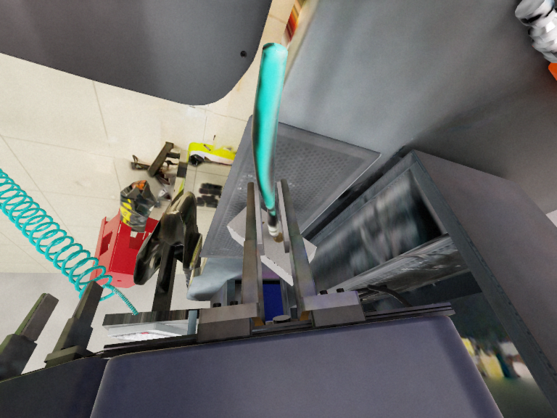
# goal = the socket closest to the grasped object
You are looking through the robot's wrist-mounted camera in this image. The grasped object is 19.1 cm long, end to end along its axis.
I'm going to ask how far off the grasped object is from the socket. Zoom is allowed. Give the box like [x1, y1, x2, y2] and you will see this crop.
[230, 160, 330, 260]
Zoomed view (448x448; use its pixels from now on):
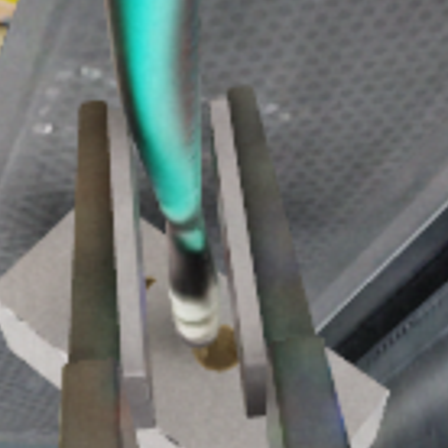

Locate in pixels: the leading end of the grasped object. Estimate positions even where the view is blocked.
[197, 328]

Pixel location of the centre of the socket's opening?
[218, 347]

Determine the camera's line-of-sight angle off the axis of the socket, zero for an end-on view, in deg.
25°

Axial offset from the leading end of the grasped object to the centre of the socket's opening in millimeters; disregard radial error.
7.5 mm

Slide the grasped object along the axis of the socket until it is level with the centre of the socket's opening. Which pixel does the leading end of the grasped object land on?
[198, 341]

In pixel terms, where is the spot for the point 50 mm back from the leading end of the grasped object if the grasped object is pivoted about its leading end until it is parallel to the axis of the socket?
[188, 220]

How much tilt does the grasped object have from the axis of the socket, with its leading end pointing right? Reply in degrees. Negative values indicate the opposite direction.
-1

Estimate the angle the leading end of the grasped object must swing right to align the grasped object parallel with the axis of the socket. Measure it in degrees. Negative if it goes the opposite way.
1

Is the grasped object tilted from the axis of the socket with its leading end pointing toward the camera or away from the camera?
Away

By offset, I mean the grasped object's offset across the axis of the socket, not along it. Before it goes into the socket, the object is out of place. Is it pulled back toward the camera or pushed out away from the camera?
Pushed out

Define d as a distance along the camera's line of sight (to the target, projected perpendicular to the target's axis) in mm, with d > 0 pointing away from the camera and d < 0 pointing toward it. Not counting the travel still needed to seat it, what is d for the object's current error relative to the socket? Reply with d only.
2.2

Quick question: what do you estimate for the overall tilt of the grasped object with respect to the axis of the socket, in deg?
8°
